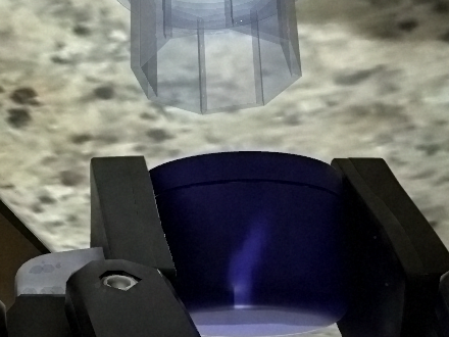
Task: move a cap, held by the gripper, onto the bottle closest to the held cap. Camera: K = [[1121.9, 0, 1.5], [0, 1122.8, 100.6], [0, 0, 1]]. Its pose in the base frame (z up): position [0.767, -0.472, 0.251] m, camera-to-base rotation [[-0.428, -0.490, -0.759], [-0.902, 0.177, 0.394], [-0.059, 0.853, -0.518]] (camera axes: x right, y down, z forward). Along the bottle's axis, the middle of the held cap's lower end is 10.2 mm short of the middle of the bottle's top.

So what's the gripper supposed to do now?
Tilt the cap's back end 10° closer to the camera, pivoting on its leading end. Move the cap 0.0023 m left and 0.0143 m closer to the camera. Then slide it straight on.
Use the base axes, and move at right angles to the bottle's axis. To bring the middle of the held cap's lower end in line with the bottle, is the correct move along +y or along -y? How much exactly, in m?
-y, 0.0013 m
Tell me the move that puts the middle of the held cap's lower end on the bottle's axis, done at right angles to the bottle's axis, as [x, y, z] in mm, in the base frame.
[14.4, -1.3, 0.0]
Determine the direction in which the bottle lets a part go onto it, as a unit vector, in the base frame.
[0.00, 0.00, -1.00]
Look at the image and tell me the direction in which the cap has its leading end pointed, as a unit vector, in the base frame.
[0.17, -0.05, -0.98]
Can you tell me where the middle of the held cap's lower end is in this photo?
(237, 182)
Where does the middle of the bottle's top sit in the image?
(215, 71)
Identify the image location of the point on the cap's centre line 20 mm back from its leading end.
(244, 319)
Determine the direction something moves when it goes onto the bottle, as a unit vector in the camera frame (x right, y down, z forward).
[0.06, -0.85, 0.52]
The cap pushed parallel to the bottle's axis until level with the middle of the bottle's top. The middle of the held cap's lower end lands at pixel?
(234, 122)
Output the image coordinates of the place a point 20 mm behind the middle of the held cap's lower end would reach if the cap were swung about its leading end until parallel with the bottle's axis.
(245, 312)
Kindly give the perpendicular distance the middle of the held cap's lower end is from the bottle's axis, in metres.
0.0144 m
